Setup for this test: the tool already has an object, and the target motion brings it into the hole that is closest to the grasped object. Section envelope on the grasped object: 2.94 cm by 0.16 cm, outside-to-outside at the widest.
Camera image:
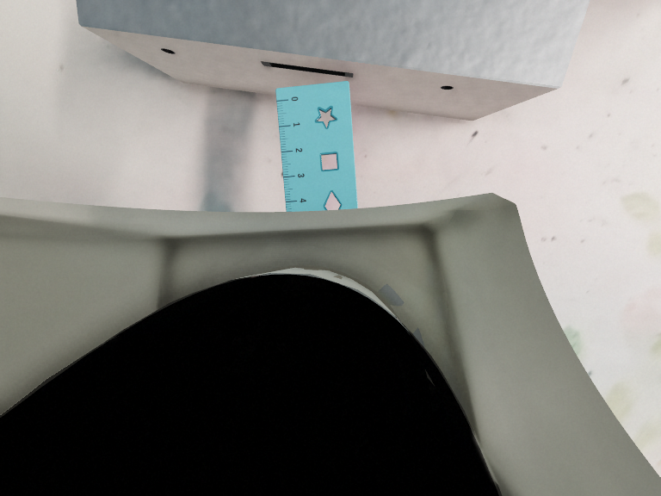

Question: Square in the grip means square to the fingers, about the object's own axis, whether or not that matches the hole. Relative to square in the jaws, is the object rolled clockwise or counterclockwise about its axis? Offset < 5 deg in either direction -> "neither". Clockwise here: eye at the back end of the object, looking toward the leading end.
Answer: neither

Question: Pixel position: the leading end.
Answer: (312, 85)

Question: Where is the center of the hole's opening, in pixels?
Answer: (307, 69)

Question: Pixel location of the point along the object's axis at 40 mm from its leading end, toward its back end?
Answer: (320, 186)

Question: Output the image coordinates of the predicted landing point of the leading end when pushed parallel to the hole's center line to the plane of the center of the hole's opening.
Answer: (314, 61)

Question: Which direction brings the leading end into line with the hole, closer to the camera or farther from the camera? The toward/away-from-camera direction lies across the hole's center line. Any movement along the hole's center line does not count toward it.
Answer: farther

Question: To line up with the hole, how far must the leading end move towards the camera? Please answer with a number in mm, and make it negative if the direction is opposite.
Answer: -10.7

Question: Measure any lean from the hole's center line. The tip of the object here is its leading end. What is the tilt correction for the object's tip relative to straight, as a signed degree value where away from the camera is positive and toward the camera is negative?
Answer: -14.3°

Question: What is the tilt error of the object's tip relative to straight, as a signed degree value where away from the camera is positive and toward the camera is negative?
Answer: +14.3°

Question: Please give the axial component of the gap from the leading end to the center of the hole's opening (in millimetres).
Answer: 8.4 mm

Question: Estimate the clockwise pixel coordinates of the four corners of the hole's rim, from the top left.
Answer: (268, 62), (345, 72), (344, 76), (271, 66)

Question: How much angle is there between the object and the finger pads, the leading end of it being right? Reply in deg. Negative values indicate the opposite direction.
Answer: -1.0

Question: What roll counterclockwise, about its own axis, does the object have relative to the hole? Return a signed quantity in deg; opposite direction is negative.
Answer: 0.5

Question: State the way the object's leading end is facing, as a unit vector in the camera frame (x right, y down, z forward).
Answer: [-0.08, -1.00, -0.06]

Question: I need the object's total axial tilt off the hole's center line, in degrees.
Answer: 17.4 deg

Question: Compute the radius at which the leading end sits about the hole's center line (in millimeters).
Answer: 11.0 mm
